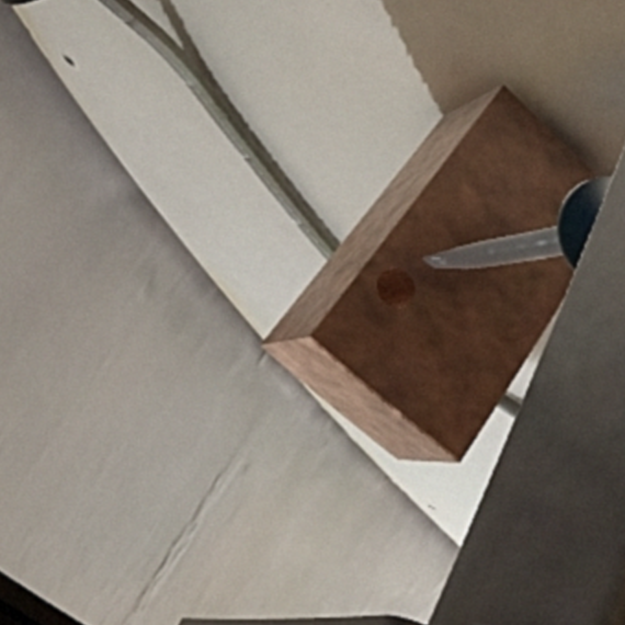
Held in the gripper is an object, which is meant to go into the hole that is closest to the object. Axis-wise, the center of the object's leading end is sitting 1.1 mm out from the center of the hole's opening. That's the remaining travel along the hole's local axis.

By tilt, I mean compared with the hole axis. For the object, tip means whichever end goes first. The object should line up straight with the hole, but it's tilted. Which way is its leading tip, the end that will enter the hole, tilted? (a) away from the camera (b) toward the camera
a

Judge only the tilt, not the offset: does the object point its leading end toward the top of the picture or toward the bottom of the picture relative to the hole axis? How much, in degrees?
3.0 degrees up

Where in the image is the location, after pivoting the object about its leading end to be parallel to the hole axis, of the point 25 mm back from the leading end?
(488, 245)

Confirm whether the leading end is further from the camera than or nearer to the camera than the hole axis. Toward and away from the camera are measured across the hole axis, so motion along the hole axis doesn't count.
further

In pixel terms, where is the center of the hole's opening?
(396, 287)

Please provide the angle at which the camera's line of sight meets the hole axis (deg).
26.5

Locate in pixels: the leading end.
(429, 263)

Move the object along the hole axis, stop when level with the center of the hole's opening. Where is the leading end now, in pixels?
(427, 263)

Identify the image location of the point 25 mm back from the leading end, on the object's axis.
(484, 253)
